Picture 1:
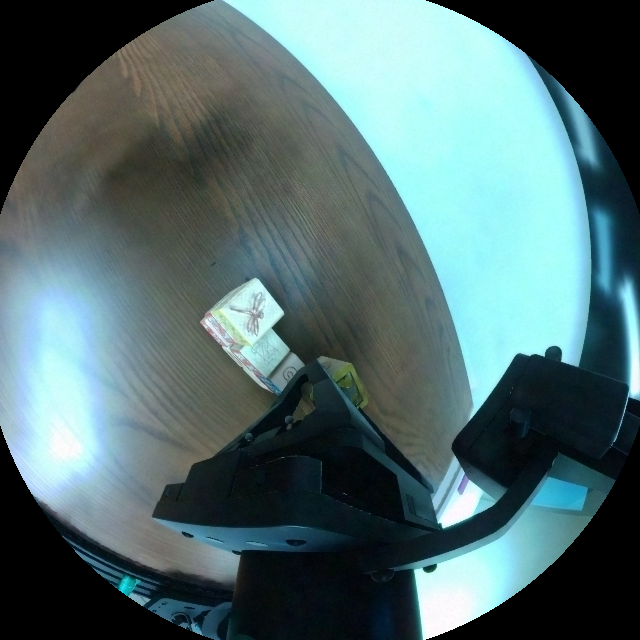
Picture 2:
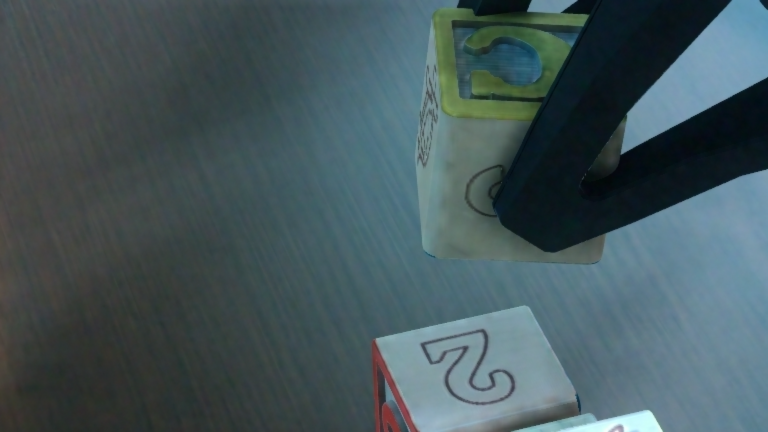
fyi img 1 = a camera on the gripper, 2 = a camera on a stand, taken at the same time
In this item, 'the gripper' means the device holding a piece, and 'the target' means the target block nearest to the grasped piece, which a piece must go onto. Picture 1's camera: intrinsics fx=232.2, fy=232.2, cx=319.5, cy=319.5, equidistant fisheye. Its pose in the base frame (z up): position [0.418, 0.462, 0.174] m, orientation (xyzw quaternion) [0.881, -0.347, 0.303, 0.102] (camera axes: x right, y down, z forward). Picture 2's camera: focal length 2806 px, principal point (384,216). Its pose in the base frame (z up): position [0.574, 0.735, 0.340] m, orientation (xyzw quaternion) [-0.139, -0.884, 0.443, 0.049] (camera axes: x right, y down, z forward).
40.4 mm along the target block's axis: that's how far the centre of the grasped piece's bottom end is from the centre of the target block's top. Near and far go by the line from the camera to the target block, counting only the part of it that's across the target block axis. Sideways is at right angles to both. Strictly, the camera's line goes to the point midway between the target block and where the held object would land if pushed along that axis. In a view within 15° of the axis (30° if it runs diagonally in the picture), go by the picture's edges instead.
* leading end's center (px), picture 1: (314,386)
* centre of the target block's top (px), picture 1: (293,378)
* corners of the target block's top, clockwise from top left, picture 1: (294,352), (314,375), (292,402), (269,381)
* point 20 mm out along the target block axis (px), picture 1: (307,382)
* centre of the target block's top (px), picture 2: (474,366)
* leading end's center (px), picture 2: (506,206)
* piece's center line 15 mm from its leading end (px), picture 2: (517,135)
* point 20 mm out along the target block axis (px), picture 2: (472,278)
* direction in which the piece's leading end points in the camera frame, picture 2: [-0.09, 0.78, 0.62]
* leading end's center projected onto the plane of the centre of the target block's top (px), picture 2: (509,388)
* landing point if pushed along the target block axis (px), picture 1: (284,375)
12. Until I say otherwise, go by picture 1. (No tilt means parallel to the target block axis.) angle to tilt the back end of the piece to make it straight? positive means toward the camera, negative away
-6.0°
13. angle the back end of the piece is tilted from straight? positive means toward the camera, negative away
+6.0°
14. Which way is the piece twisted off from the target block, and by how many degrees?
Clockwise, 14.3°
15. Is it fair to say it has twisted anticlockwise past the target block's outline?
No
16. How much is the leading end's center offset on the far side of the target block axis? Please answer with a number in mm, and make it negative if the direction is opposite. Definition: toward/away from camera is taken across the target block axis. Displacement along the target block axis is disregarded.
-9
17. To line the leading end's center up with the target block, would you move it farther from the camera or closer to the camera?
farther
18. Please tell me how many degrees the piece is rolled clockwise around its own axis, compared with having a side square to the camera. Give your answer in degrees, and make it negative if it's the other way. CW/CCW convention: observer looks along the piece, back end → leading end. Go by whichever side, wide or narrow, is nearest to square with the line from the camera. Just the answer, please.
30.4
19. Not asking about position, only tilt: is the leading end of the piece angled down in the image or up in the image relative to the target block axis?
up
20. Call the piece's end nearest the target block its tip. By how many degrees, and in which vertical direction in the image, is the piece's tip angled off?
4.6° up
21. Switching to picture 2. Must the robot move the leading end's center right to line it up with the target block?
no
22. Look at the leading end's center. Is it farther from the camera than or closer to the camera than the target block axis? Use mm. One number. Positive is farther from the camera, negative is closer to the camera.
-6
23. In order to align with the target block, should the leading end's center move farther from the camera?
yes
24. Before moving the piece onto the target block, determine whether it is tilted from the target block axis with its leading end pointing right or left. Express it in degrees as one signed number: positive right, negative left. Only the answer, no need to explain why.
-7.4
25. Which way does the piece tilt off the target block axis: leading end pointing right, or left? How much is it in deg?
7.4 degrees left
